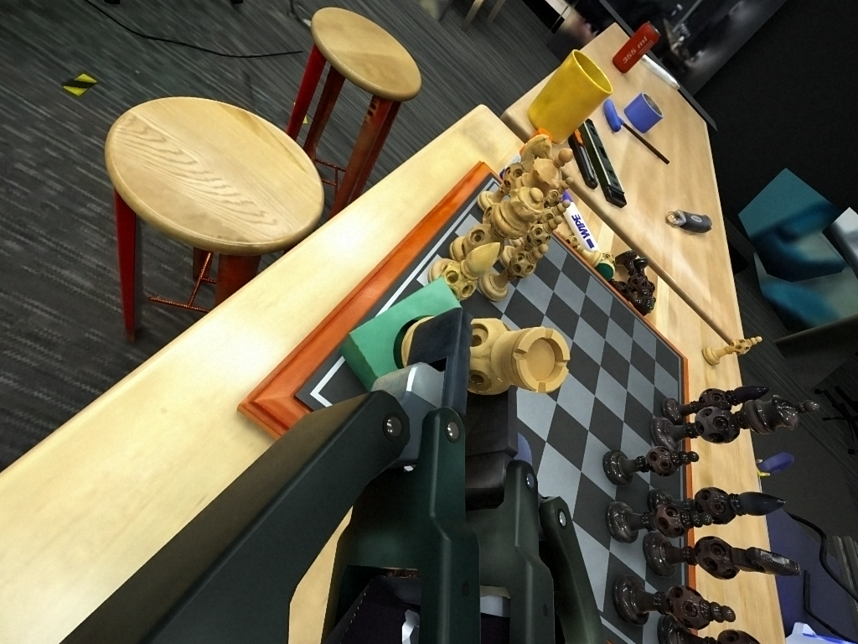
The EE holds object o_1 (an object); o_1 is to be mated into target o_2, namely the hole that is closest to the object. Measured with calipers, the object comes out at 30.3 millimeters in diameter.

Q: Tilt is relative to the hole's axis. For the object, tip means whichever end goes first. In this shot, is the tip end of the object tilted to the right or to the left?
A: It's tilted to the left.
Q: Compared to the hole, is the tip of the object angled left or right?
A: Left.
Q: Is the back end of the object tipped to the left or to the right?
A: right
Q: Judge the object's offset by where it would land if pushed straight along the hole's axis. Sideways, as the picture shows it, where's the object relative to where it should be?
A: Too far left
